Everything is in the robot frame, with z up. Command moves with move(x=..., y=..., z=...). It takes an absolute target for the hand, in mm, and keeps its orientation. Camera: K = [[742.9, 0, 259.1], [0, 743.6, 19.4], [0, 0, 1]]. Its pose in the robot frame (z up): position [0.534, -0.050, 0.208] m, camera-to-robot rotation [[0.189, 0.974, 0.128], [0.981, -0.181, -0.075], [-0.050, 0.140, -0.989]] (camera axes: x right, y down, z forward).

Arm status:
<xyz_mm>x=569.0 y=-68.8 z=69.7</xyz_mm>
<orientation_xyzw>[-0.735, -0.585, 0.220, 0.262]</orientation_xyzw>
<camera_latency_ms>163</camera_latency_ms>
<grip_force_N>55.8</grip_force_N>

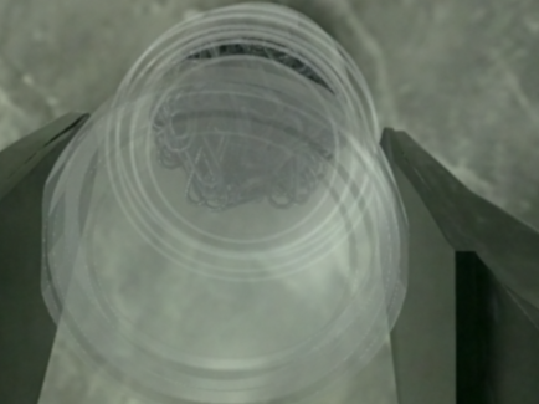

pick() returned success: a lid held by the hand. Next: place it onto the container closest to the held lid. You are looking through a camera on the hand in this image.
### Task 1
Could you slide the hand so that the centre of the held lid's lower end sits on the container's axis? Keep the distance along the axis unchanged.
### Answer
move(x=567.0, y=-68.2, z=69.7)
